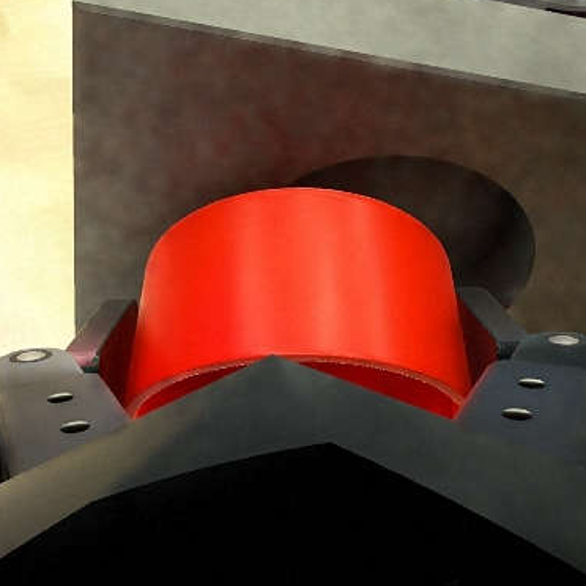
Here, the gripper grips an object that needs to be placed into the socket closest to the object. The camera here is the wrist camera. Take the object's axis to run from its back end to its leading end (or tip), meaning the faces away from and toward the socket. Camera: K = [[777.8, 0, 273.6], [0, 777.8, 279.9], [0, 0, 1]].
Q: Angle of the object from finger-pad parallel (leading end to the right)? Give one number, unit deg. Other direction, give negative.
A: +1
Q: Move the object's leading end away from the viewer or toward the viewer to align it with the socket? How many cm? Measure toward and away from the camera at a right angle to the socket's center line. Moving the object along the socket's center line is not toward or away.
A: 0.59 cm away
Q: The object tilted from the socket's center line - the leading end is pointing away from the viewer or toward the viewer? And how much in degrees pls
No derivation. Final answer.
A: 9 degrees toward
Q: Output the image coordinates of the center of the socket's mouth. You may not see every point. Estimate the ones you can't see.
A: (382, 271)
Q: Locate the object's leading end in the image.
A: (297, 277)
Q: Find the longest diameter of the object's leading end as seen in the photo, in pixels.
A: 297
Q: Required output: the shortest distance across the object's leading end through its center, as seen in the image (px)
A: 163
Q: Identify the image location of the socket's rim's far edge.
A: (380, 358)
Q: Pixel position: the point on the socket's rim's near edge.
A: (384, 155)
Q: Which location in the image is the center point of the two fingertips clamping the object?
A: (295, 340)
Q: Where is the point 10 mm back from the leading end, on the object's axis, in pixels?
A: (297, 320)
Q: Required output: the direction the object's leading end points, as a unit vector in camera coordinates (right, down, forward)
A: [0.01, -0.84, 0.54]
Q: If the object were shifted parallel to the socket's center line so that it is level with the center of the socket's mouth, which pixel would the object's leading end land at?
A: (297, 255)
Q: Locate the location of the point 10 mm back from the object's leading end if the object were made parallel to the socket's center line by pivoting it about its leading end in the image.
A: (296, 315)
